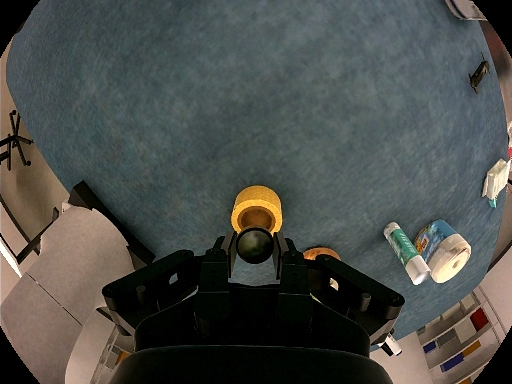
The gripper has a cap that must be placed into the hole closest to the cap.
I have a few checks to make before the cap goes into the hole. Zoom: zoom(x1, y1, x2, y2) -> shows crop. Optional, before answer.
zoom(200, 160, 310, 270)
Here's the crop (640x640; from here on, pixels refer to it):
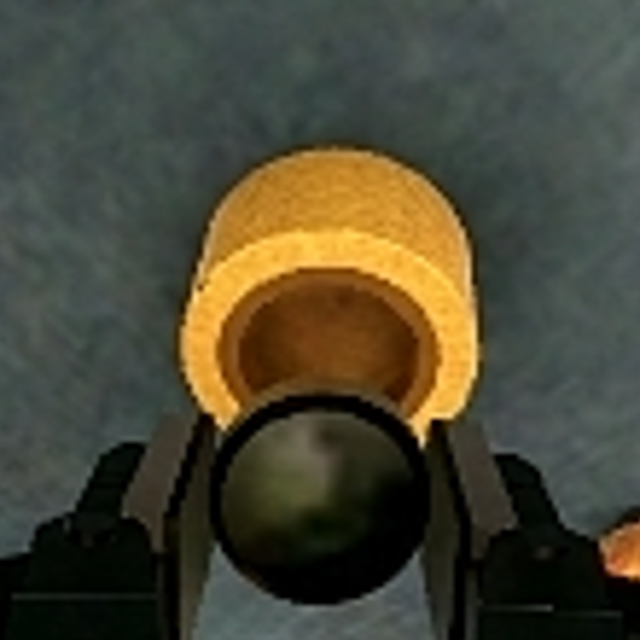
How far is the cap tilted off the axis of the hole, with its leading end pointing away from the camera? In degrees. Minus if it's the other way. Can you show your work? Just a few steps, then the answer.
If it were straight, the cap would be seen about 42° from end-on
It's seen about 15° from end-on
Its rear end leans 42 - 15 = 27° toward the camera, so its leading end points away from the camera
Answer: 27
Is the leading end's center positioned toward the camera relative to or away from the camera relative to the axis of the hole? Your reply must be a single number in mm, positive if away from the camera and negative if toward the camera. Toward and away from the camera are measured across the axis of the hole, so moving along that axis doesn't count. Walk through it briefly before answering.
Leading end at (319, 475), hole at (328, 360)
Gap along the axis ≈ 40.3 mm
Pushed straight in, it lands at (334, 317)
Its miss has a component of 42.7 px toward the camera
Scale that way ≈ 4.69 px/mm
Offset = 42.7 / 4.69 = 9.1 mm
Answer: -9.1
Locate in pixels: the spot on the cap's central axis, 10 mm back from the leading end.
(317, 494)
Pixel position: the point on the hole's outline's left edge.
(237, 351)
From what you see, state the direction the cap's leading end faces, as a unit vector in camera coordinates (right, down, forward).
[0.02, -0.01, 1.00]
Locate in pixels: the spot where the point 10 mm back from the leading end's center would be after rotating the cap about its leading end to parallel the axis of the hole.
(315, 523)
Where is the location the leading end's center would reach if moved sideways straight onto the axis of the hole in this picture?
(313, 519)
